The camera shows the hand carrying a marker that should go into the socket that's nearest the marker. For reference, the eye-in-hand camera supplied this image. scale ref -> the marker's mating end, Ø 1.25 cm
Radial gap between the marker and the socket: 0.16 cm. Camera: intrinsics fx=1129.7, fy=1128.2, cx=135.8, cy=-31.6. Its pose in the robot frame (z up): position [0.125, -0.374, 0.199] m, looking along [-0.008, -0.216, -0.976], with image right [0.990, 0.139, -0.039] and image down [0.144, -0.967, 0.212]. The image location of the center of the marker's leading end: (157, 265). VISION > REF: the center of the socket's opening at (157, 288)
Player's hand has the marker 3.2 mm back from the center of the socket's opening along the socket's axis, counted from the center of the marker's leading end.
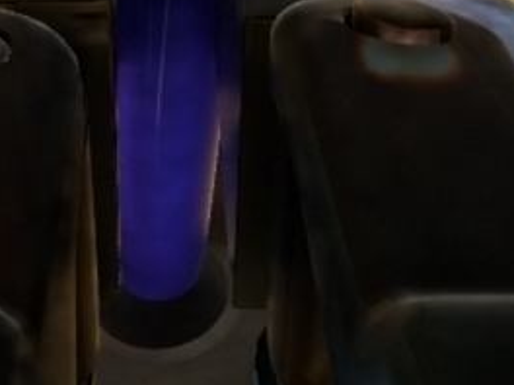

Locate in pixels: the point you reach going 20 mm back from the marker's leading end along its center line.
(160, 134)
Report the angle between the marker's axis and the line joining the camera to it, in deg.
40
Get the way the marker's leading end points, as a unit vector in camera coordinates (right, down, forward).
[0.00, 0.81, 0.58]
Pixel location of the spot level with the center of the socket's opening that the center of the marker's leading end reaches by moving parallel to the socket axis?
(158, 284)
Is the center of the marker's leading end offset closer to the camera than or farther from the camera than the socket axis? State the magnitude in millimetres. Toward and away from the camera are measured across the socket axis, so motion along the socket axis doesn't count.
1 mm farther
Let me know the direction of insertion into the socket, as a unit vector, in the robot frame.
[0.18, -0.90, -0.39]
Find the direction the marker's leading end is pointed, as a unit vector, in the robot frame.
[0.11, -0.91, -0.40]
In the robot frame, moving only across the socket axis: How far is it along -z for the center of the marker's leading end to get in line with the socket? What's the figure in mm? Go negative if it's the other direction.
-1
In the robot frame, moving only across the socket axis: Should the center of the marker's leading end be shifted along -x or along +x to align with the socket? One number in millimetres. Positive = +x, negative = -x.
0
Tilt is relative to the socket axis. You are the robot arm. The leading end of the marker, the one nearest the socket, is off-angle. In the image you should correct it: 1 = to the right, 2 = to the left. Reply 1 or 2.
1
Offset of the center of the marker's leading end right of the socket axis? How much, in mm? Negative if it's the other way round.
0
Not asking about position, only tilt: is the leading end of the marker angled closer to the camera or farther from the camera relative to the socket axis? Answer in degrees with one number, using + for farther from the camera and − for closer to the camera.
0
